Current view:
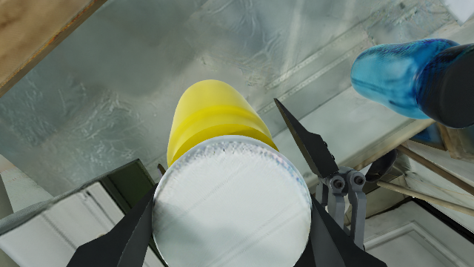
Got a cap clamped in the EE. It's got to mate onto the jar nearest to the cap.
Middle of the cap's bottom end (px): (232, 201)
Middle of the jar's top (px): (228, 179)
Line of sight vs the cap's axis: 21°
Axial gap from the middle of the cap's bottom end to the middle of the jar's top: 1.12 cm
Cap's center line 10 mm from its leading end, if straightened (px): (236, 217)
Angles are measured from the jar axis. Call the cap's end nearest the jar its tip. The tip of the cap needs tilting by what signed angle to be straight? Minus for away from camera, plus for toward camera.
+16°
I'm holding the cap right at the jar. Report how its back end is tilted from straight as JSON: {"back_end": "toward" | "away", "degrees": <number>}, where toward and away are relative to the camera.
{"back_end": "toward", "degrees": 16}
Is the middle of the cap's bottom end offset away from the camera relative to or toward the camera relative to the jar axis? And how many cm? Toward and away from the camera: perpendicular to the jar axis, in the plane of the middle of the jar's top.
0.43 cm away
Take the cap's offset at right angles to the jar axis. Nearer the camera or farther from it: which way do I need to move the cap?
Nearer the camera.
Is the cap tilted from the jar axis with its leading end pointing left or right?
Right
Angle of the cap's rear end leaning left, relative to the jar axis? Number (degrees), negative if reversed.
4
